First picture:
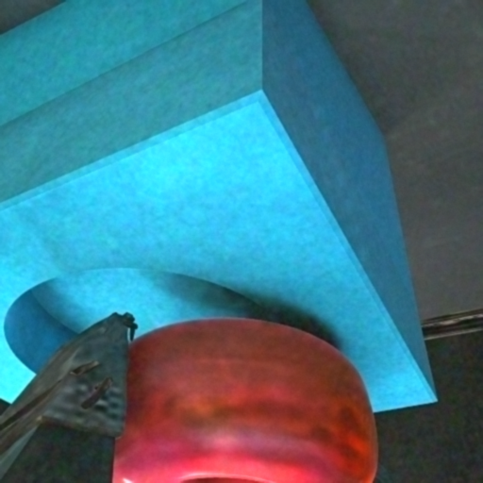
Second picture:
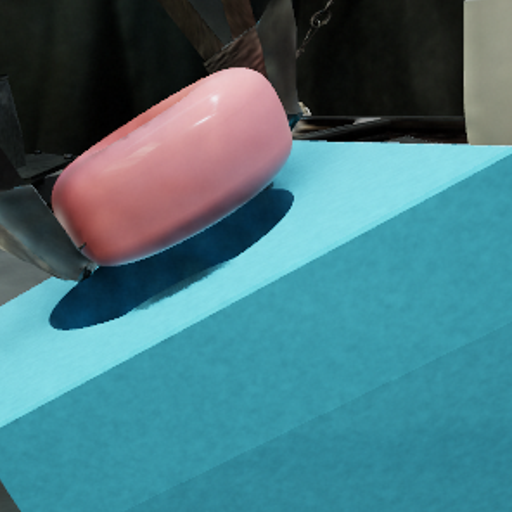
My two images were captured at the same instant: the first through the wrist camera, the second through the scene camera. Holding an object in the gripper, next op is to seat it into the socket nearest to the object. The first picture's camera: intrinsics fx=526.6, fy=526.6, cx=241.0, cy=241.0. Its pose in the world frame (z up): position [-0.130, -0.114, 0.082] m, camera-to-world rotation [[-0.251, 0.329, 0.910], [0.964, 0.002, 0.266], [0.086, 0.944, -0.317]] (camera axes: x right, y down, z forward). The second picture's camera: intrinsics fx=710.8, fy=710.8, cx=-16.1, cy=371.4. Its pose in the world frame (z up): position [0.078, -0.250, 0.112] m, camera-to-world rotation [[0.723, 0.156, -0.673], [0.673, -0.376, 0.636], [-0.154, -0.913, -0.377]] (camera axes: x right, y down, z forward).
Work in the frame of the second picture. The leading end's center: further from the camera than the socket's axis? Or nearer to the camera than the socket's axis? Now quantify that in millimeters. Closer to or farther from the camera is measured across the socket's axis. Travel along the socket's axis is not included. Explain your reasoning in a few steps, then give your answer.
The second picture: leading end at (189, 214), socket at (162, 258)
The first picture: leading end at (234, 376), socket at (150, 353)
Let g be the gap along the axis, d the offset away from the second picture's camera, and s the offset to the right in the second picture
s ≈ 10.4 mm
In the second picture it looks 6.4 mm out along the axis: 0.97 g + 0.24 d - 0.01 s = 6.4
In the first picture it looks 19.0 mm across the axis (right is positive): 0.84 d + 0.54 s = 19.0
Solving: g = 2.8 mm, d = 15.9 mm
=> 15.9 mm further
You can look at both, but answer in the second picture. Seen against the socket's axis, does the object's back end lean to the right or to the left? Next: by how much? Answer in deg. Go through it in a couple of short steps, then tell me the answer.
Leading end at (189, 214)
20 mm back along its center line: (152, 145)
If it were straight, that would be at (154, 144)
The difference has a component of 2.2 px to the left
At about 4.29 px/mm, that's 2.2 / 4.29 = 0.5 mm
Its back end leans asin(0.5 / 20) = 1° that way, so its leading end points to the right
=> 1° left
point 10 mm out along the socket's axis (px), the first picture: (144, 396)
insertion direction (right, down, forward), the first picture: [0.03, -0.76, 0.65]
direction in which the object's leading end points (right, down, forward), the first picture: [0.04, -0.74, 0.67]
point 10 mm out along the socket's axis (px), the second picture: (143, 221)
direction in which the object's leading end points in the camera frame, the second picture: [0.54, 0.81, 0.24]
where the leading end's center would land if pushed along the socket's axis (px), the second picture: (194, 224)
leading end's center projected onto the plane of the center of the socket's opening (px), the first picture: (234, 364)
